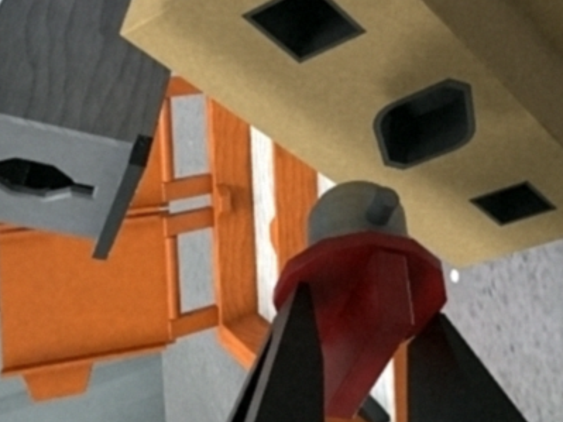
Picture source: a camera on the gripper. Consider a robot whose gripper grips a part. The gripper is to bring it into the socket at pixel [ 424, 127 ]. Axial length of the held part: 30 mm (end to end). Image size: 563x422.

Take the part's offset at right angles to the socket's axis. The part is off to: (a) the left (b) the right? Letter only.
a
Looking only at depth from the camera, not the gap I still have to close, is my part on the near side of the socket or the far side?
It's on the near side.
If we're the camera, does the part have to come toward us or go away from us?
away from us
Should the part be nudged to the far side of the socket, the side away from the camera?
Yes
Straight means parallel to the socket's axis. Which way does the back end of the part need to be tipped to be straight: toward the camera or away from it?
The back end needs to be tipped away from the camera.
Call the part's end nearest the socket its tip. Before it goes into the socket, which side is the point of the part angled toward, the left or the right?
It's angled toward the left.
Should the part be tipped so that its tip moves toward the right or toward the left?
Its tip should move toward the right.
